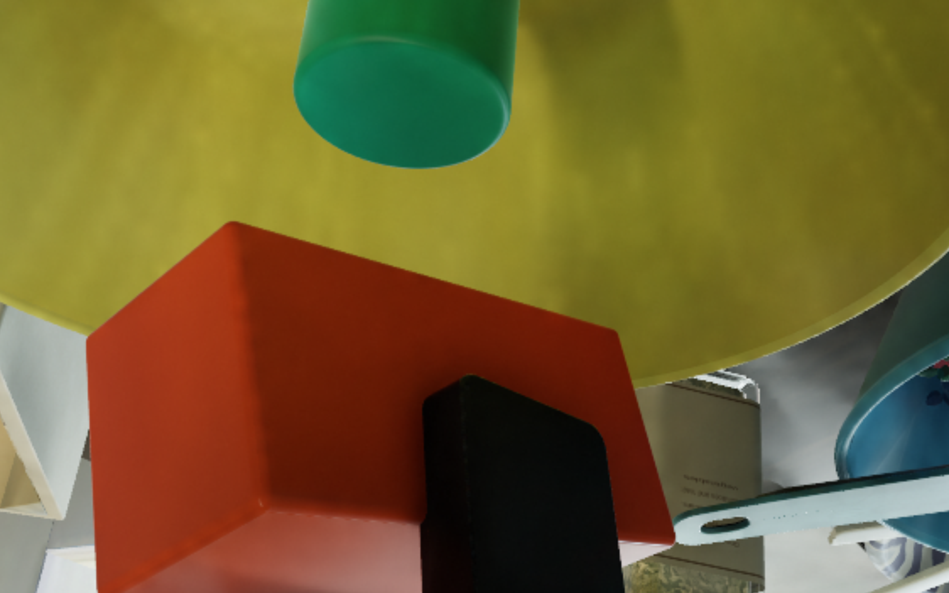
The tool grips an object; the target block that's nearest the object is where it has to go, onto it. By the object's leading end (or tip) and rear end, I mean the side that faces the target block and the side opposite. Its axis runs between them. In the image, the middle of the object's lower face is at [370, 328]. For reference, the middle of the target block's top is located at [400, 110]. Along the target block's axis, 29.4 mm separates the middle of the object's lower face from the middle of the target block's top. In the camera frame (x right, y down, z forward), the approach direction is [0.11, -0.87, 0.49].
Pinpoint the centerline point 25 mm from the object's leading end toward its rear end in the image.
[404, 532]
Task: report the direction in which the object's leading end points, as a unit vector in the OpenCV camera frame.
[-0.17, -0.86, 0.48]
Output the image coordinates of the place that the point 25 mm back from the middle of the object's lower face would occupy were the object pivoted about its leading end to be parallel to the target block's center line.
[340, 534]
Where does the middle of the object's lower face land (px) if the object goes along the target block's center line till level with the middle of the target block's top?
[401, 126]
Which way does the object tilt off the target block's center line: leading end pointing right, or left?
Left
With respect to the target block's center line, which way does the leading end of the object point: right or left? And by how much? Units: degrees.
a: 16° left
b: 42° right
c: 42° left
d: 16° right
a
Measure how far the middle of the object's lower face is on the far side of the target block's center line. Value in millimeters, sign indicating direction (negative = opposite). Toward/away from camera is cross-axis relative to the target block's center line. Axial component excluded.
3.6
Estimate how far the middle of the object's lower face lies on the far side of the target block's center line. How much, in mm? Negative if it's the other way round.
3.6
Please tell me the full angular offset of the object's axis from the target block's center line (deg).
16°
